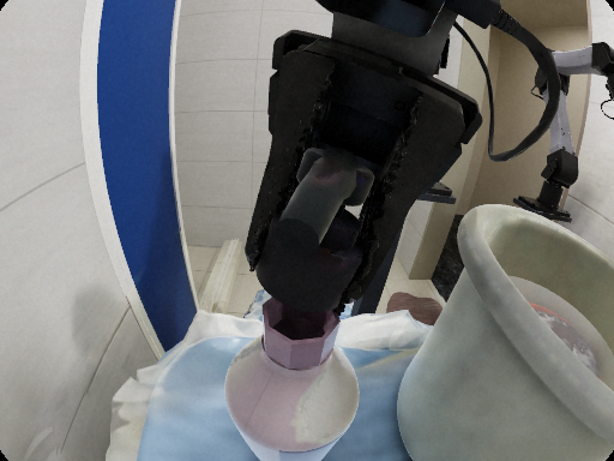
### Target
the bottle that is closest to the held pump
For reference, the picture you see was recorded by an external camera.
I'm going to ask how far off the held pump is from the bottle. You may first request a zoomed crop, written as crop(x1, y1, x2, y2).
crop(130, 30, 440, 340)
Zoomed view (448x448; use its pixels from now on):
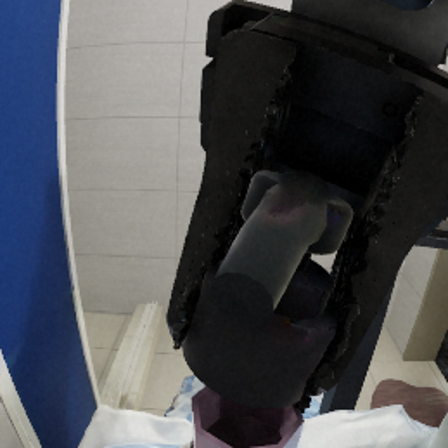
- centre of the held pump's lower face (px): [247, 359]
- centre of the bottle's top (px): [246, 409]
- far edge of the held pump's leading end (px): [250, 324]
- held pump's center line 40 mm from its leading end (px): [314, 191]
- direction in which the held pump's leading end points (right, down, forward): [-0.32, 0.85, 0.42]
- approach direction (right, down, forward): [-0.09, 0.88, 0.48]
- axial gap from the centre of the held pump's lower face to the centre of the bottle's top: 7 mm
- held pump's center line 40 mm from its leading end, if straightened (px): [264, 181]
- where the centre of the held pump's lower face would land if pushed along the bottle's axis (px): [245, 381]
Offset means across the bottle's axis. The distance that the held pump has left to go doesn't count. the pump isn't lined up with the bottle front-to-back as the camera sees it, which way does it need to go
forward, toward the camera
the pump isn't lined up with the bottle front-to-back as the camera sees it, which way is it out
back, away from the camera
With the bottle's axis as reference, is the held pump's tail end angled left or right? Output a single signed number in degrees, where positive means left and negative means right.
-13
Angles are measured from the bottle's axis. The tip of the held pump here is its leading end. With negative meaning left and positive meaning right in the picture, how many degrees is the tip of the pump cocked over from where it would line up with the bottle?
-13°
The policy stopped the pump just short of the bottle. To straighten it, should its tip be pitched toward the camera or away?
Its tip should be pitched away from the camera.
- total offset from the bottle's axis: 9 mm
